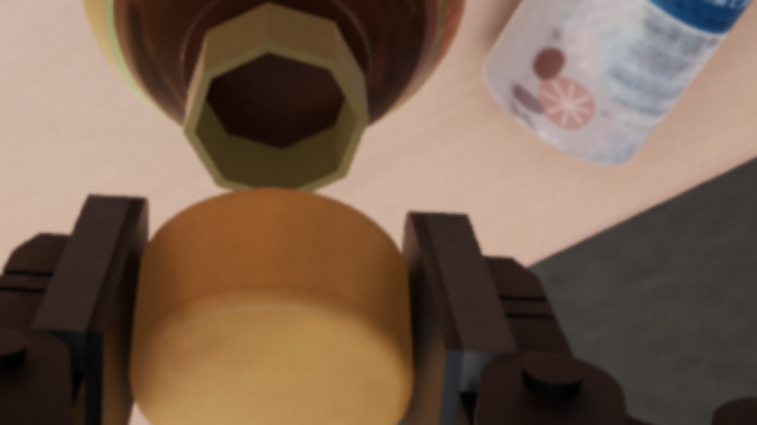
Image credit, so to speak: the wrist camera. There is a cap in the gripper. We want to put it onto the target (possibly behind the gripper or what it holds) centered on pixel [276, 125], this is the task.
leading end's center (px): (273, 277)
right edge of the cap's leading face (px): (408, 280)
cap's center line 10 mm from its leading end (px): (271, 347)
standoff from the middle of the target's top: 35.3 mm
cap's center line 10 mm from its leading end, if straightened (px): (272, 332)
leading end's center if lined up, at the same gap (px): (276, 276)
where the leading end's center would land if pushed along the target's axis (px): (274, 126)

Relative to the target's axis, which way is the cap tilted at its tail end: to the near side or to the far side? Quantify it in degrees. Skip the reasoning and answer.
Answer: 13° to the far side
